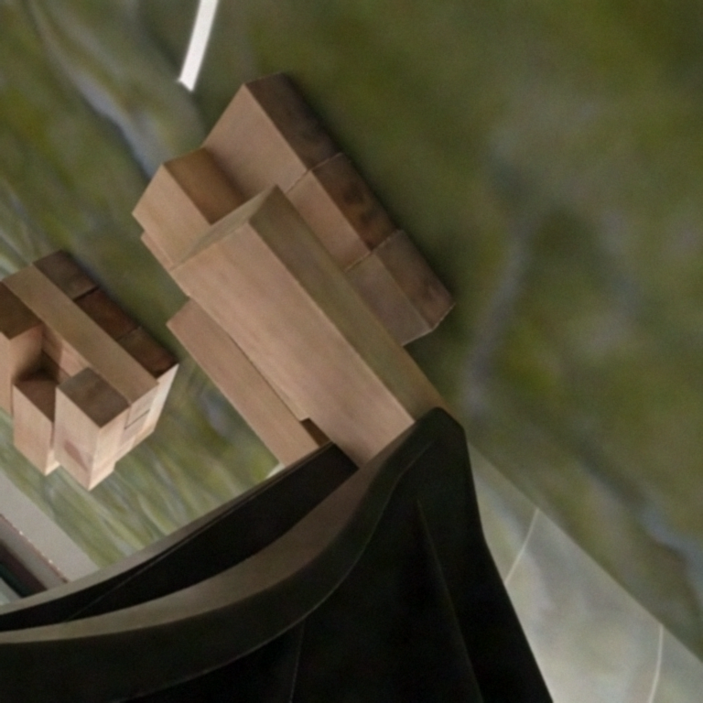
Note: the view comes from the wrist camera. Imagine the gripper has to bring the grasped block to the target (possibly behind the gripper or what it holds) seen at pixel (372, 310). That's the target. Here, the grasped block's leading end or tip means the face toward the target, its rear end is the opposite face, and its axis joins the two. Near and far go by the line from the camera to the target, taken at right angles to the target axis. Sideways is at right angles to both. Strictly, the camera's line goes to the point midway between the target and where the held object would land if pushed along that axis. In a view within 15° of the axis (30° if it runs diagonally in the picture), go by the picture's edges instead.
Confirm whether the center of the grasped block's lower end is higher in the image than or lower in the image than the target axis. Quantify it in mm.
1 mm higher
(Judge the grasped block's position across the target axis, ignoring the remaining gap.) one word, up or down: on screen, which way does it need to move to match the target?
down
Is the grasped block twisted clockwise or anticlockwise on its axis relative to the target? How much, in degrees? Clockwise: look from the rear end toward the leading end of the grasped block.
10 degrees clockwise
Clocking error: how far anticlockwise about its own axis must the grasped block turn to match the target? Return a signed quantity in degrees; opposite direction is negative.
+10
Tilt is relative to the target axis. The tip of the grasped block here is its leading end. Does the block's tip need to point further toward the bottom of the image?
Yes
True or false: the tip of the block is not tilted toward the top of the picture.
False
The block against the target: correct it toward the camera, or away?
away
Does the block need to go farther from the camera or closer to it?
Farther from the camera, by 2 mm.
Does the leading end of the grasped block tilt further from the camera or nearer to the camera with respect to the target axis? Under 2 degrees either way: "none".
further
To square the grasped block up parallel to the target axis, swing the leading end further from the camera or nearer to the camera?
nearer
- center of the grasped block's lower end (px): (340, 335)
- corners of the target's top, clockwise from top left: (316, 291), (375, 250), (434, 331), (370, 362)
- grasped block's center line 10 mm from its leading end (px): (329, 364)
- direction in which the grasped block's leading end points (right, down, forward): [0.25, -0.67, 0.70]
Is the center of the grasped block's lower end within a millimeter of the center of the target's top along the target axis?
no
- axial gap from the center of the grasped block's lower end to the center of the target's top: 16 mm
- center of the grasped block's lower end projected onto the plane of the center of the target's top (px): (373, 303)
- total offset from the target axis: 2 mm
